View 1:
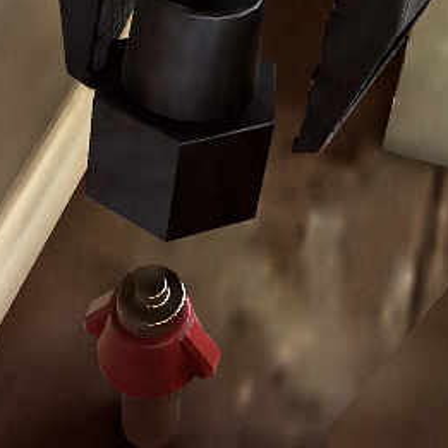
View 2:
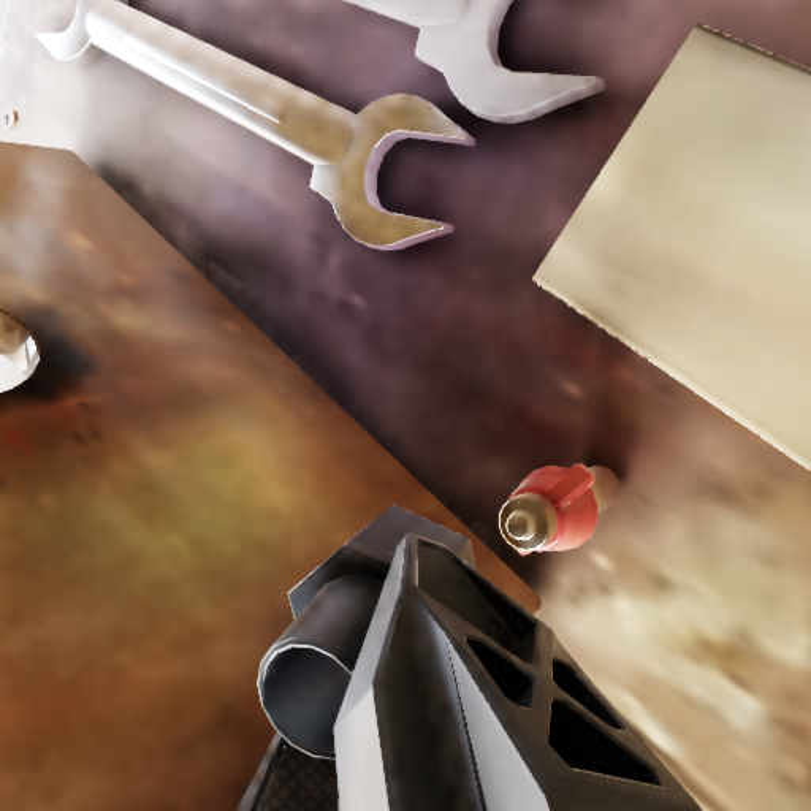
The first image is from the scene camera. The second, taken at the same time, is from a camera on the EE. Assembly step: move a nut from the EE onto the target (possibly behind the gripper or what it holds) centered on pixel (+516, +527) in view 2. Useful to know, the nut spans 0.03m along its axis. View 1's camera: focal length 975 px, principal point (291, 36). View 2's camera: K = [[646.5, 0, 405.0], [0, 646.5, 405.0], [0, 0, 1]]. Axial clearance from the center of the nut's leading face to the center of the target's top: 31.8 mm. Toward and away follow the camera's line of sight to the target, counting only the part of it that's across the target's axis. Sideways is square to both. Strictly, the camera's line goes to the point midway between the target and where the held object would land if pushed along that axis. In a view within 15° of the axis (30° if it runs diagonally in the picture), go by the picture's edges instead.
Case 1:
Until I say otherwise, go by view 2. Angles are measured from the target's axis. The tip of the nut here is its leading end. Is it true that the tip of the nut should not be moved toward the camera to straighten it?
No

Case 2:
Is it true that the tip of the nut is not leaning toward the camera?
Yes

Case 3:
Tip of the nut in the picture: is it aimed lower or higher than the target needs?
higher

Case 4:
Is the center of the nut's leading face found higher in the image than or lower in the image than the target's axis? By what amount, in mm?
Lower, 0.2 mm

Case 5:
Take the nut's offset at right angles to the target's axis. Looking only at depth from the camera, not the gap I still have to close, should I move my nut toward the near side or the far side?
Toward the near side.
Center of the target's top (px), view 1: (151, 283)
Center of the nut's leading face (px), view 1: (175, 176)
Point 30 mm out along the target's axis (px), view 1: (152, 168)
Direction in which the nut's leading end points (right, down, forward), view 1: [-0.18, 0.83, 0.53]
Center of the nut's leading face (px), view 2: (411, 581)
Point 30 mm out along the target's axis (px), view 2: (436, 567)
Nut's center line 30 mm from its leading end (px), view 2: (312, 701)
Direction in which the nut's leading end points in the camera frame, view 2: [0.37, -0.19, 0.91]
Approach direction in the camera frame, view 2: [0.55, -0.04, 0.84]
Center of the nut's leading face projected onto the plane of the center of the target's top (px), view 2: (500, 536)
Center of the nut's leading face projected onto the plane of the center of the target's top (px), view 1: (171, 298)

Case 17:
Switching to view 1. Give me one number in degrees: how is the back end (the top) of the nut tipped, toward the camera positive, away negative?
-13°

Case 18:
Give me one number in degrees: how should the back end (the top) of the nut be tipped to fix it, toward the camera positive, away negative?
+13°
